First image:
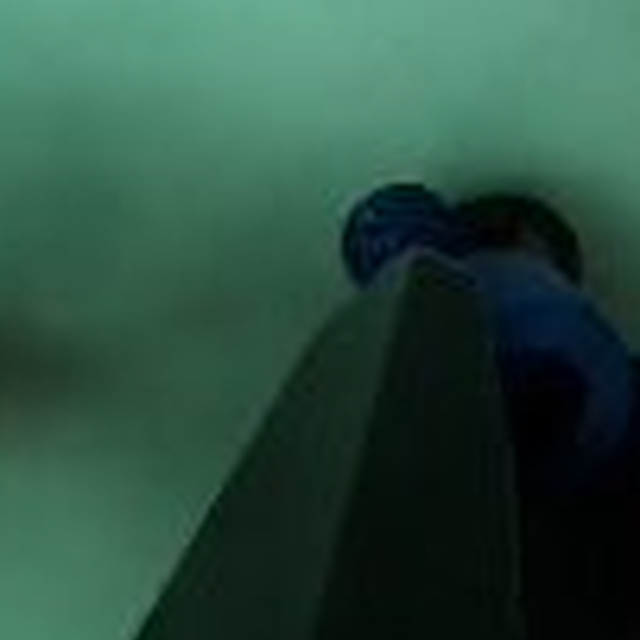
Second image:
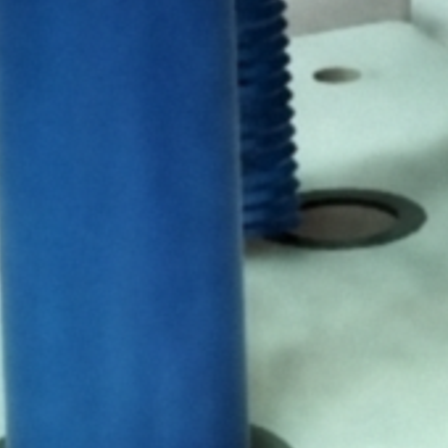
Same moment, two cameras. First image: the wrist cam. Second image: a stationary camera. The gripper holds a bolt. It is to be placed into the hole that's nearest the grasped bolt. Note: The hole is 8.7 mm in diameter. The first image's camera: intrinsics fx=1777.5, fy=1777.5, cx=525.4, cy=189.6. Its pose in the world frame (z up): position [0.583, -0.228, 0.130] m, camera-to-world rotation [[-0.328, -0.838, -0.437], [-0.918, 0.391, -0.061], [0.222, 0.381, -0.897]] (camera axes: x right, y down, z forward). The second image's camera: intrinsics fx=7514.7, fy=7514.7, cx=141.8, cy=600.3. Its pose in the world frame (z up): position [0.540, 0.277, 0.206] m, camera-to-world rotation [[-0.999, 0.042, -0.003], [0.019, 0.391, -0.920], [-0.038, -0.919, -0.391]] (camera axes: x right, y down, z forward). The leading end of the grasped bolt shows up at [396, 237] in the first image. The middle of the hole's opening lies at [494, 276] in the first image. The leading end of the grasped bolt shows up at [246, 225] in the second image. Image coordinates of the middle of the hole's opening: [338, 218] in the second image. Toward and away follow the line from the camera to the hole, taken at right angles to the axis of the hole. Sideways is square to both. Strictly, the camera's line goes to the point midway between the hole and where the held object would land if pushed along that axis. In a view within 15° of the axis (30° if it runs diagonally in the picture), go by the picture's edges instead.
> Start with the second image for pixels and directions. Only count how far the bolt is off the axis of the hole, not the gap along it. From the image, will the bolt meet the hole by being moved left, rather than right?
No

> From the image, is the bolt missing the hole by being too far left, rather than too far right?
Yes

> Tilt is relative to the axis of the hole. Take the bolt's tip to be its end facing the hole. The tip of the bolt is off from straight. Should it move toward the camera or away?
away

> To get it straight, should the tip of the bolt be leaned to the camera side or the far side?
Lean it 7° to the far side.

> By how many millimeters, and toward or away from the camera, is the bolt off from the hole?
5.4 mm toward the camera.

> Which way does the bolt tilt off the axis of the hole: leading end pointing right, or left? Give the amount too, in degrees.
2° right

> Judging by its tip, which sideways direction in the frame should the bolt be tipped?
Left
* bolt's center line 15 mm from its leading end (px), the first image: [458, 317]
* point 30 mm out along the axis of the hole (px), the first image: [606, 505]
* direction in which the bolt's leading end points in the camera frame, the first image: [-0.32, -0.30, 0.90]
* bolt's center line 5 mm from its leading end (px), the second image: [240, 156]
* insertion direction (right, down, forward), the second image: [0.04, 0.92, 0.39]
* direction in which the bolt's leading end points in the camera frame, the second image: [0.08, 0.96, 0.28]
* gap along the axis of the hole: 1.7 mm
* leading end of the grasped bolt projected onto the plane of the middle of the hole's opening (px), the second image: [246, 247]
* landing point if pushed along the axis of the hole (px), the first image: [392, 226]

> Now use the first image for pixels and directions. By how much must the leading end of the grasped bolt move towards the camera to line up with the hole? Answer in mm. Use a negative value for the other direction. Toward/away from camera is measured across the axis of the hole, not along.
-6.8

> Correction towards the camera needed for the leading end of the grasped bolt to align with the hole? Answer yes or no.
no

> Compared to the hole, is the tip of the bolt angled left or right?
Left.

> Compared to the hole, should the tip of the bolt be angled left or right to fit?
Right.
